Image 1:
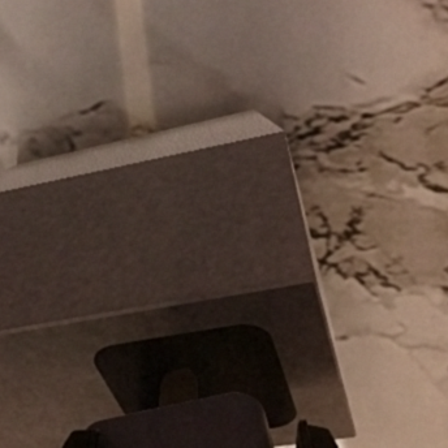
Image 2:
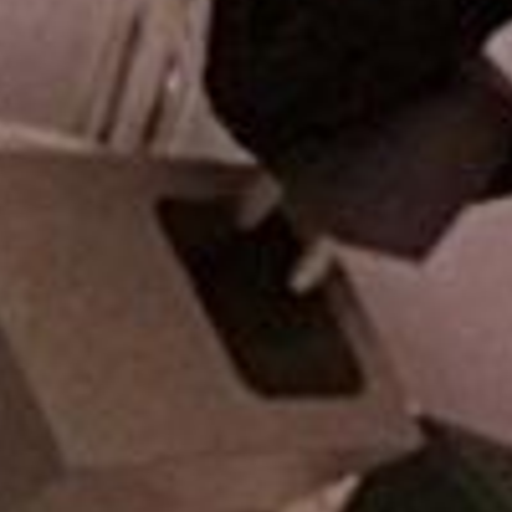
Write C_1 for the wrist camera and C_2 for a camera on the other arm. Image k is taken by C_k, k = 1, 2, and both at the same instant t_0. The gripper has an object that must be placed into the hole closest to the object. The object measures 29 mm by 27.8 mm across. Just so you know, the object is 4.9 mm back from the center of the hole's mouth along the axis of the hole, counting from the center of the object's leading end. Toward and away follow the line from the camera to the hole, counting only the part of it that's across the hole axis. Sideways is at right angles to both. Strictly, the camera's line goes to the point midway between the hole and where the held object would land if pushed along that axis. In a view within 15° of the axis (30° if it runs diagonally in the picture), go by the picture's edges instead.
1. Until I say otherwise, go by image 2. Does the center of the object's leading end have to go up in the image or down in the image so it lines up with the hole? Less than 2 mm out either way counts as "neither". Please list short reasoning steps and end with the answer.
Leading end at (267, 255), hole at (265, 295)
Gap along the axis ≈ 4.9 mm
Pushed straight in, it lands at (249, 268)
Its miss has a component of 31.7 px up in the image
Scale that way ≈ 7.01 px/mm
Offset = 31.7 / 7.01 = 4.5 mm
=> Down
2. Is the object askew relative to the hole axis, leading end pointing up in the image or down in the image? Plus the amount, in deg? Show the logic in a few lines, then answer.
Leading end at (267, 255)
10 mm back along its center line: (299, 210)
If it were straight, that would be at (307, 226)
The difference has a component of 18.1 px up in the image
At about 7.41 px/mm, that's 18.1 / 7.41 = 2.4 mm
Its tail end leans asin(2.4 / 10) = 14° that way, so its leading end points down in the image
=> 14 deg down
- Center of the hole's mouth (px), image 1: (198, 388)
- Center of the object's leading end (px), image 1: (188, 401)
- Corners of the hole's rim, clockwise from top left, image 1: (85, 349), (265, 320), (301, 424), (143, 445)
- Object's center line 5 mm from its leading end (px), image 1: (188, 424)
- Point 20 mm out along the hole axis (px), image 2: (347, 240)
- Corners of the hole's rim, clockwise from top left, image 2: (142, 195), (278, 204), (374, 397), (248, 400)
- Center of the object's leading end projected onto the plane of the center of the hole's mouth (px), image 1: (187, 375)
